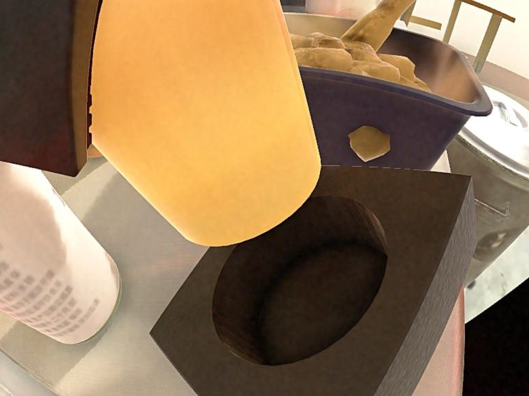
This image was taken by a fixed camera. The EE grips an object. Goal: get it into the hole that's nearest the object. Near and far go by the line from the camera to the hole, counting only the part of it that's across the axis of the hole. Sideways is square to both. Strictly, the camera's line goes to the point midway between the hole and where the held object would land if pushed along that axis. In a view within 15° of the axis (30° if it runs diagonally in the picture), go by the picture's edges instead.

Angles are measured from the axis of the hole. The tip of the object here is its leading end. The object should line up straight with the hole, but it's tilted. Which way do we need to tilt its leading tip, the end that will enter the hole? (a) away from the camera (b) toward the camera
b
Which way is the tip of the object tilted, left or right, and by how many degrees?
Left, 8 degrees
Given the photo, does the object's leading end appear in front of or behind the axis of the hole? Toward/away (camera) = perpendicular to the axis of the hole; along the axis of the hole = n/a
Behind
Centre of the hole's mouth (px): (288, 268)
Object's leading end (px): (246, 188)
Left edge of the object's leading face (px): (182, 232)
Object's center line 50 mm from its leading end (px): (159, 32)
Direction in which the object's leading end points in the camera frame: [0.32, 0.58, 0.75]
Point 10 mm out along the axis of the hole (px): (268, 246)
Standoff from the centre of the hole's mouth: 17.4 mm
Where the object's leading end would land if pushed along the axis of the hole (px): (277, 225)
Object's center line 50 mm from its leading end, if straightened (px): (133, 53)
